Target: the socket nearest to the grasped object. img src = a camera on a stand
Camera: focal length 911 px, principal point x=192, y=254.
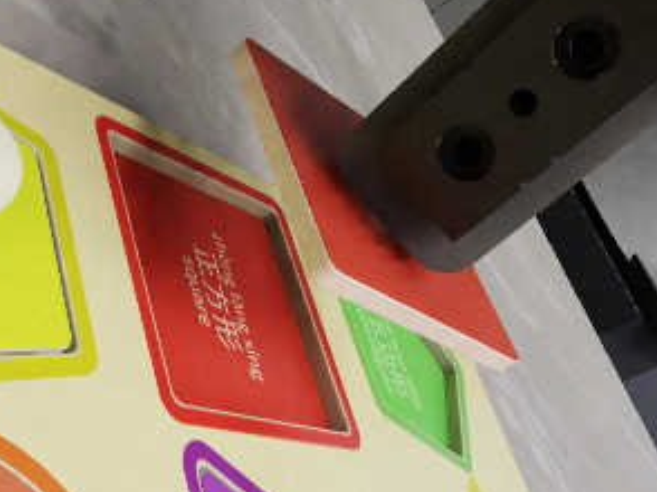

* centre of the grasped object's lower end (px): x=365, y=212
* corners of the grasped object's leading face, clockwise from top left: x=227, y=49, x=399, y=164, x=502, y=375, x=312, y=285
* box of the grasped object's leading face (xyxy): [227, 49, 502, 375]
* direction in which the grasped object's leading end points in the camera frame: [-0.67, 0.57, 0.48]
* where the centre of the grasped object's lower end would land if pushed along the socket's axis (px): x=234, y=291
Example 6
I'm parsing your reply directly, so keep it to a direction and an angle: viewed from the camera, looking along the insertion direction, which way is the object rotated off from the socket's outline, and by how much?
clockwise 8°
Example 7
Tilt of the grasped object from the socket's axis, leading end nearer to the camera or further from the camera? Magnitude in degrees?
0 degrees
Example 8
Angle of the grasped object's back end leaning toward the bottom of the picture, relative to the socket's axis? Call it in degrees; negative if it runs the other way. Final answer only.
-6
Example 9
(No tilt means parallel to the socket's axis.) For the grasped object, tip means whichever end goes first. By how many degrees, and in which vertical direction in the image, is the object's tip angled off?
6° down
